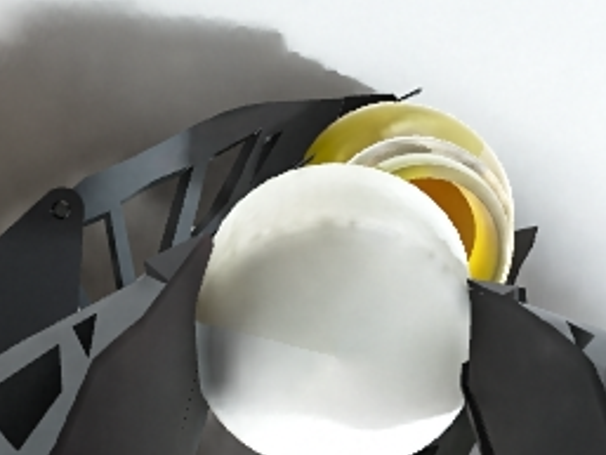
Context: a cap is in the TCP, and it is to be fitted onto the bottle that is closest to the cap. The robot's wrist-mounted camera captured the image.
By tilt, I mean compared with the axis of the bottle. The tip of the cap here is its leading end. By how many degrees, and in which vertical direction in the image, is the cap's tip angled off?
14° up

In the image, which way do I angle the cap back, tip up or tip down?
Tip down

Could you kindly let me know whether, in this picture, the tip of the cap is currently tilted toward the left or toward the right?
The tip is tilted toward the right.

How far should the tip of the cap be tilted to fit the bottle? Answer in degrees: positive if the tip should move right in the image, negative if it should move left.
-3°

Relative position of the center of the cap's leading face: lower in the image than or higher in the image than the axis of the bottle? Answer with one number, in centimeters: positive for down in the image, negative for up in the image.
0.00

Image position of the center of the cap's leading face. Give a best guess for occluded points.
x=337, y=288

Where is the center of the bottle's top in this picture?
x=423, y=247

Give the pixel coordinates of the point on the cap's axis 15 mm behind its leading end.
x=335, y=349

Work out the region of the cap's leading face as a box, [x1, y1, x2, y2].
[205, 162, 468, 401]

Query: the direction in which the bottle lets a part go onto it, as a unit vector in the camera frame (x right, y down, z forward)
[-0.04, -0.26, 0.96]

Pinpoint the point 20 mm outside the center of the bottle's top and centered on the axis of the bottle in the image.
x=443, y=272

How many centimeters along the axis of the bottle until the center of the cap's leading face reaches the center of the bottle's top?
Can't tell exactly when looking along the axis: probably 1.60 to 3.20 cm. A side view would settle it.

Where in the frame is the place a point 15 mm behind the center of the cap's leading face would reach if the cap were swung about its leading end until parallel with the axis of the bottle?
x=343, y=317

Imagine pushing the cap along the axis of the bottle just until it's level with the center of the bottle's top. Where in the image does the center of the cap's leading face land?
x=327, y=247
